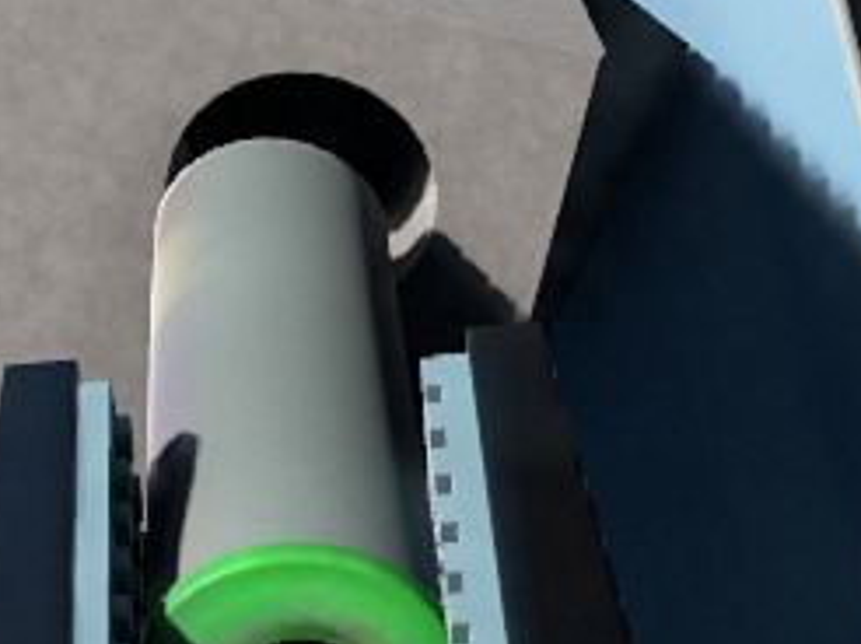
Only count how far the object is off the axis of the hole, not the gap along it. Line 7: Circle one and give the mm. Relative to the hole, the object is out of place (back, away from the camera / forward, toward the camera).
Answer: Back, away from the camera, 2 mm

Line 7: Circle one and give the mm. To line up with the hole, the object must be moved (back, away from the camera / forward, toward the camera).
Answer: Forward, toward the camera, 2 mm

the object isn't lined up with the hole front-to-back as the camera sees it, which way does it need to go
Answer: forward, toward the camera

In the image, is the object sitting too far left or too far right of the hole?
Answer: Left

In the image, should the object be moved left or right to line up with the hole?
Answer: Right

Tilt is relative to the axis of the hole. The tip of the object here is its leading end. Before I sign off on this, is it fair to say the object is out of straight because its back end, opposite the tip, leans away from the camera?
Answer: Yes

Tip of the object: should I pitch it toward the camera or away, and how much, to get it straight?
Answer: Away, 8.4°
